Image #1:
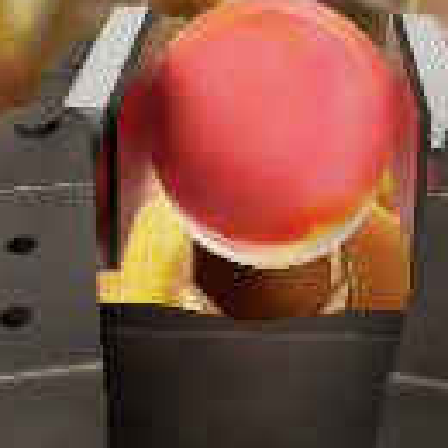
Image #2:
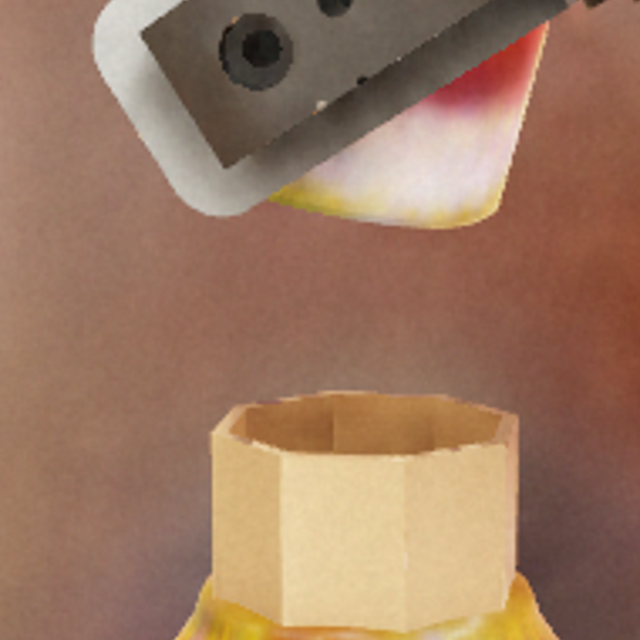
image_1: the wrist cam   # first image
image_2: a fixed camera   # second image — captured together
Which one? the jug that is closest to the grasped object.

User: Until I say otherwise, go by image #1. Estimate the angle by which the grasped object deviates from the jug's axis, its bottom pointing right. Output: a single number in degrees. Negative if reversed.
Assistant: 0
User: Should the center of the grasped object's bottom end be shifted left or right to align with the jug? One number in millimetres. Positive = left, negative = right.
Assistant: 0
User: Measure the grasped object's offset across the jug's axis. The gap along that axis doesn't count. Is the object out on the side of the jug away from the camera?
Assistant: Yes
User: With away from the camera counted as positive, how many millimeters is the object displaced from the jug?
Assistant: 5 mm
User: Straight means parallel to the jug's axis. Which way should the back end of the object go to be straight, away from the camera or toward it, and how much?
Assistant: Away from the camera, 15 degrees.
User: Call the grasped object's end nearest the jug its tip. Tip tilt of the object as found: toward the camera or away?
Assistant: As found, the tip is tilted 15° away from the camera.
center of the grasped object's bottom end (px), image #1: (271, 146)
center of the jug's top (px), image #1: (265, 247)
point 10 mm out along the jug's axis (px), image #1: (266, 220)
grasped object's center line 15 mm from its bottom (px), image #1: (272, 120)
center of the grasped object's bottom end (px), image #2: (311, 172)
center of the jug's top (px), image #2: (365, 423)
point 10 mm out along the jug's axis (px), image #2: (365, 322)
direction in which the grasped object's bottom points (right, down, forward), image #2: [-0.20, 0.92, 0.34]
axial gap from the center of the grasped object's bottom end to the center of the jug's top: 25 mm
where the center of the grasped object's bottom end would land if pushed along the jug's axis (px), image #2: (312, 420)
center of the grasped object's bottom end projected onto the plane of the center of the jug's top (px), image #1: (268, 217)
